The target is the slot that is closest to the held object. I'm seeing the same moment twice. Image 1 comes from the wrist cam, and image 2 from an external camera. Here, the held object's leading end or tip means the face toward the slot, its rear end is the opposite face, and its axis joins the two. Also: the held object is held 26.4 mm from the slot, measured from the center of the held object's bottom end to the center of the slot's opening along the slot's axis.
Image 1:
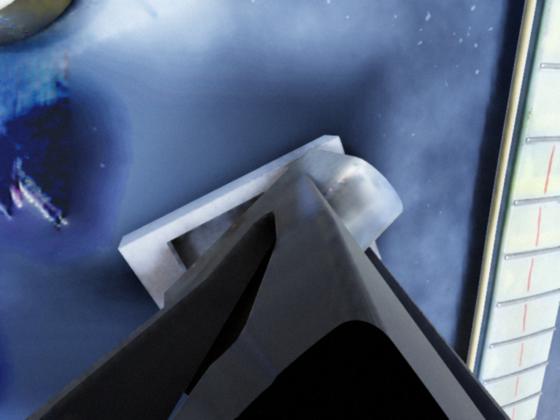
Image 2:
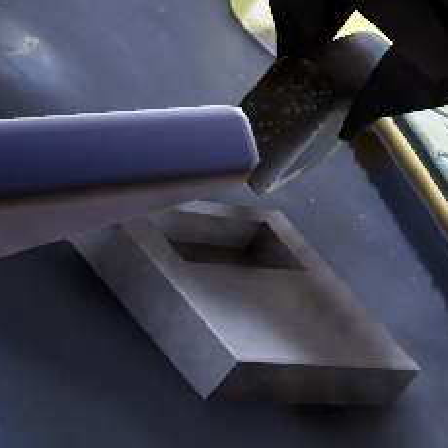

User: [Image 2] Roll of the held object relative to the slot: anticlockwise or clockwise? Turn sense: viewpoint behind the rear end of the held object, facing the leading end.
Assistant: anticlockwise
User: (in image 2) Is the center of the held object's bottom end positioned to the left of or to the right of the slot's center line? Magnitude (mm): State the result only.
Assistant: 6.0 mm left
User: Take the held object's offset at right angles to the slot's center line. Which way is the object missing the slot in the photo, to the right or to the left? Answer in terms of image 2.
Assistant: It's missing it to the left.
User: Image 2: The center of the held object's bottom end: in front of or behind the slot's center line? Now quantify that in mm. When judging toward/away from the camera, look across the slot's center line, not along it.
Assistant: 0.2 mm behind
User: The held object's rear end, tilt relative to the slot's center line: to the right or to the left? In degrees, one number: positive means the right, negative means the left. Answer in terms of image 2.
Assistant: 0
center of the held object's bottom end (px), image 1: [258, 239]
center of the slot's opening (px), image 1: [252, 225]
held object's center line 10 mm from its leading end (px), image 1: [266, 251]
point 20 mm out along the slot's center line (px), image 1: [266, 242]
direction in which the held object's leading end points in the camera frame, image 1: [-0.31, -0.26, 0.92]
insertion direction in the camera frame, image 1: [-0.31, -0.24, 0.92]
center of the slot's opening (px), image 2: [227, 241]
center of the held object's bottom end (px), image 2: [270, 153]
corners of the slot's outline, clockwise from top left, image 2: [135, 205], [266, 222], [312, 274], [184, 261]
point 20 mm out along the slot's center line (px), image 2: [273, 186]
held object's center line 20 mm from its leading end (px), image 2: [317, 98]
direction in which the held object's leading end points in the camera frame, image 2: [-0.64, 0.72, 0.27]
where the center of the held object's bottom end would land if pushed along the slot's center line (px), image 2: [209, 226]
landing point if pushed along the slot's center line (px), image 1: [241, 217]
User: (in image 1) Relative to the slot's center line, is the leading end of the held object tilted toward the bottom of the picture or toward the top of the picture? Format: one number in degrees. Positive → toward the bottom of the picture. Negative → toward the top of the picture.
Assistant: -1
